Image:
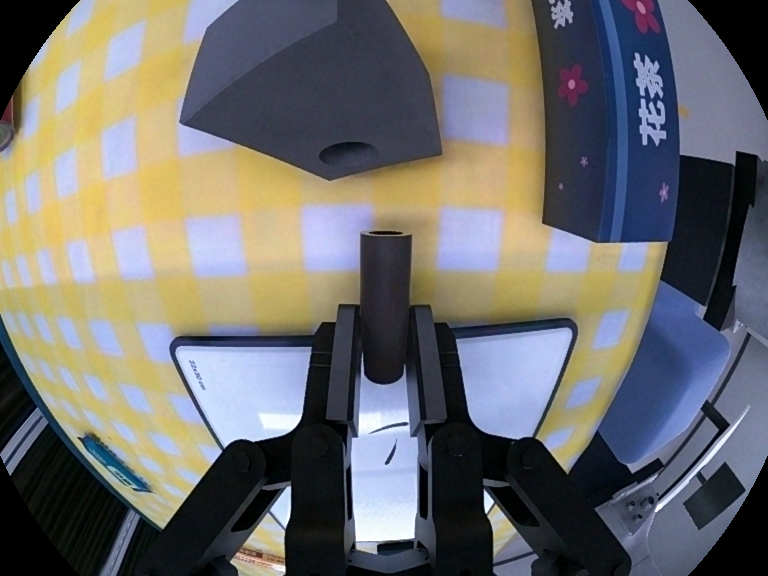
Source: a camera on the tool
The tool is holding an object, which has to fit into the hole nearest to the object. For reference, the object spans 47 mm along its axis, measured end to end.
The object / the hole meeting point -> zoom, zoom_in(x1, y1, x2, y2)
zoom_in(150, 60, 590, 500)
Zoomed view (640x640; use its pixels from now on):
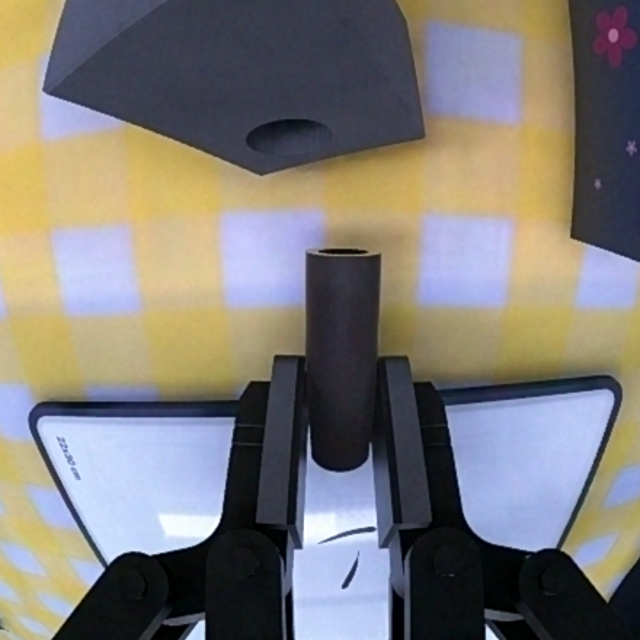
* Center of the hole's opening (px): (288, 138)
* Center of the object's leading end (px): (343, 249)
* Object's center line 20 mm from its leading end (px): (341, 345)
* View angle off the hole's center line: 65°
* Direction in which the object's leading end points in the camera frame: [0.01, -0.96, -0.27]
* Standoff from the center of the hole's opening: 20.8 mm
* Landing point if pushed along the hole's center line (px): (336, 153)
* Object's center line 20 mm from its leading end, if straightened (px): (350, 350)
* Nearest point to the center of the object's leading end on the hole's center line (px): (294, 244)

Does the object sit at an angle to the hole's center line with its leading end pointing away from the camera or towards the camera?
Towards

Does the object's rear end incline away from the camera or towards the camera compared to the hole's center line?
Away

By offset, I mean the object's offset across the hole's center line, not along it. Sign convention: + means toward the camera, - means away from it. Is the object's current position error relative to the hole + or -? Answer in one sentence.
The error is -.

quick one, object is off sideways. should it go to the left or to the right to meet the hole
to the left

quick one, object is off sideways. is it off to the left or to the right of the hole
to the right

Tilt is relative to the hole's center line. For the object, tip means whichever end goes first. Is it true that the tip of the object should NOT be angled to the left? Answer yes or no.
no
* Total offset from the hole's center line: 12.8 mm
